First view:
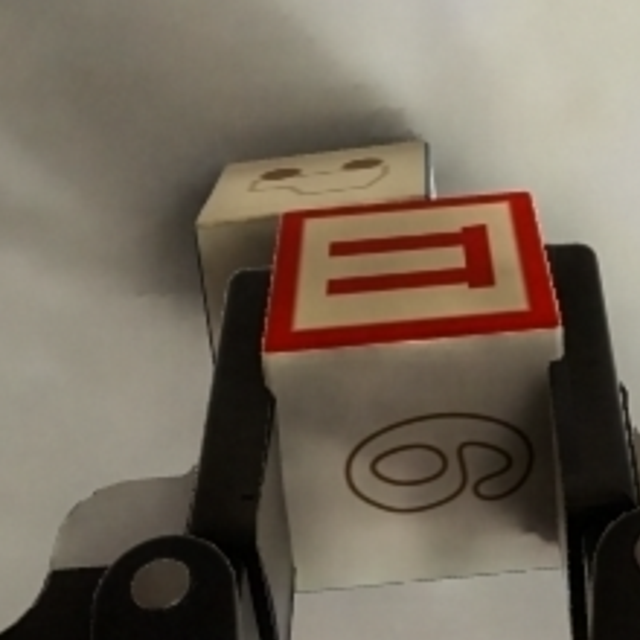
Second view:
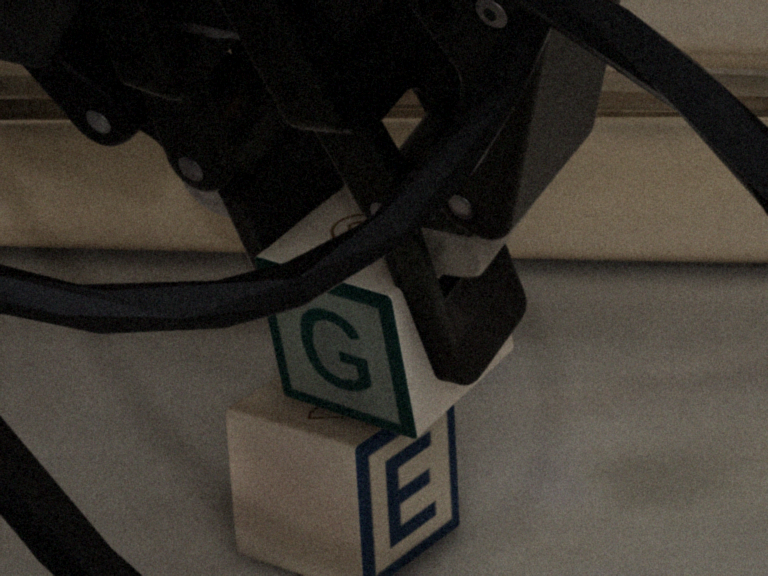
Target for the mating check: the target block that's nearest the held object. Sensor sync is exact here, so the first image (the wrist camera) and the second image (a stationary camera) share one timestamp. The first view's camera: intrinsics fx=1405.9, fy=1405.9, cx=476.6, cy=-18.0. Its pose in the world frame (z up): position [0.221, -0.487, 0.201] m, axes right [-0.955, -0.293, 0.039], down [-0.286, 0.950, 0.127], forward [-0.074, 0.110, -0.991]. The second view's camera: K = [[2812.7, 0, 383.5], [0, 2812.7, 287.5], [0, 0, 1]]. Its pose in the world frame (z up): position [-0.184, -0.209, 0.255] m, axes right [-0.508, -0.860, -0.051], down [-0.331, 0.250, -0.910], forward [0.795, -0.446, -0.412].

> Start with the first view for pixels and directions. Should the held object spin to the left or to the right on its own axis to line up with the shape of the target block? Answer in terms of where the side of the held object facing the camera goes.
Left

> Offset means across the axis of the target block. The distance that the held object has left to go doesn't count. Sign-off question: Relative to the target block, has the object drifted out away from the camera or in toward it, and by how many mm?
In toward the camera, 5 mm

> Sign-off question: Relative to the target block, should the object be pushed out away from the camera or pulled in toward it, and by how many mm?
Out away from the camera, 5 mm

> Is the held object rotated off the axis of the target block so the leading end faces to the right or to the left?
Left

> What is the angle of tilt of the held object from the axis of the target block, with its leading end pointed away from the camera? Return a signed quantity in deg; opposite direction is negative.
-11

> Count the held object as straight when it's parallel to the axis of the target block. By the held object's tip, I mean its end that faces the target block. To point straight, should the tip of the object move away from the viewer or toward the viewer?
away

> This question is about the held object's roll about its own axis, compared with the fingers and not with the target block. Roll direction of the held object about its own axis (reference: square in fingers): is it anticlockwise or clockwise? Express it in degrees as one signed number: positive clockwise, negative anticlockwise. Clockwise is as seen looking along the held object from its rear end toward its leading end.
0

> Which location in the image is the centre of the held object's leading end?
(415, 308)

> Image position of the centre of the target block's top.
(326, 323)

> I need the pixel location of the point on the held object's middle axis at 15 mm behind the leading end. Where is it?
(418, 379)

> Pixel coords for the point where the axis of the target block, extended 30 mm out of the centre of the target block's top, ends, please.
(306, 429)

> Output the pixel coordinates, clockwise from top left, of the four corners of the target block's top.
(189, 223), (430, 193), (459, 422), (223, 452)

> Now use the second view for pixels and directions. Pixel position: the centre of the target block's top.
(339, 394)

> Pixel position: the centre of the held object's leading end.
(399, 373)

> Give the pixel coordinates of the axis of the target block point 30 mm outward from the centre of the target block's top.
(329, 241)

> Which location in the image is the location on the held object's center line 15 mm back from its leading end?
(386, 303)

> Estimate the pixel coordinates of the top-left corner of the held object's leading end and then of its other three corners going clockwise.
(282, 397), (383, 308), (516, 349), (416, 442)

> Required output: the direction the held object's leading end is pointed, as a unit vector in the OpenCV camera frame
[0.16, 0.82, 0.55]

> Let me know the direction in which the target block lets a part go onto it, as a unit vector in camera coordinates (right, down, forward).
[0.05, 0.91, 0.41]

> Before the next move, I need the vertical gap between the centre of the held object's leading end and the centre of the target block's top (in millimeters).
6

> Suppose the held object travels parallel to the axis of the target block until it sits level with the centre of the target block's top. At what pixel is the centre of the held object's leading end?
(401, 403)

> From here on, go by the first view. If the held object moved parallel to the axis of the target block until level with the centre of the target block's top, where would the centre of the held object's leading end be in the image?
(415, 291)

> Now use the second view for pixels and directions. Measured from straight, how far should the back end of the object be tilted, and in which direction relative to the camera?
9°, away from the camera

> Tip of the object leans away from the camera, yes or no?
Yes
